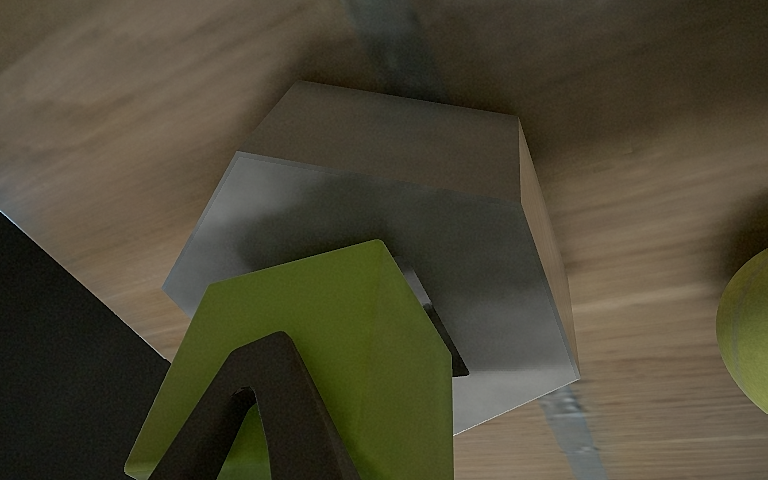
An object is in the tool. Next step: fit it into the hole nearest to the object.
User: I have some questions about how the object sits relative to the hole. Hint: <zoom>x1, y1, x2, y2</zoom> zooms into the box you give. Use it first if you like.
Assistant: <zoom>100, 10, 570, 480</zoom>
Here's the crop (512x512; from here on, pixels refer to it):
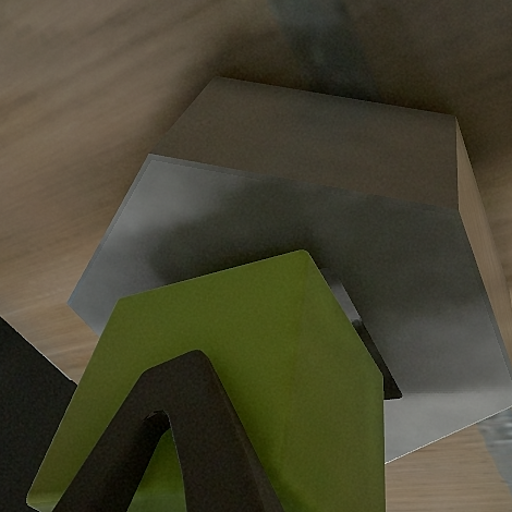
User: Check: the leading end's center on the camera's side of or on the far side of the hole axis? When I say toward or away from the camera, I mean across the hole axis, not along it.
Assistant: camera's side
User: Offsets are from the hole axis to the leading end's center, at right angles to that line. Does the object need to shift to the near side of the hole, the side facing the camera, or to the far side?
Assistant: far
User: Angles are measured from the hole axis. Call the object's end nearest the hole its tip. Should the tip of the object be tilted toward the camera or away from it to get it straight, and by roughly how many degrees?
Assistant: Away from the camera, 1.7°
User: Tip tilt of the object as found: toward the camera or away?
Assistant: As found, the tip is tilted 1.7° toward the camera.
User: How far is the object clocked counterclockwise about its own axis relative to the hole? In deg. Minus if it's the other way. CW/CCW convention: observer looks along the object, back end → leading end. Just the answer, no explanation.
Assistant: -1.4
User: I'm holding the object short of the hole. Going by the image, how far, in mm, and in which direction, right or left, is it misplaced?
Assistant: 9.1 mm, left
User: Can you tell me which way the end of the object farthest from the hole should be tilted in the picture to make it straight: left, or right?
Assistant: Left
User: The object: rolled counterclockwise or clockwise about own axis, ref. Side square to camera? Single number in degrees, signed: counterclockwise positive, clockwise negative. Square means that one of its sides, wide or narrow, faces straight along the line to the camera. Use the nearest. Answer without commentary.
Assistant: 34.8
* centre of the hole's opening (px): [284, 351]
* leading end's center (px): [257, 337]
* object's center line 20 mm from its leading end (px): [245, 400]
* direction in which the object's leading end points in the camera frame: [0.09, -0.69, 0.72]
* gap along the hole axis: 7.4 mm
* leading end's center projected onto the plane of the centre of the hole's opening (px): [264, 318]
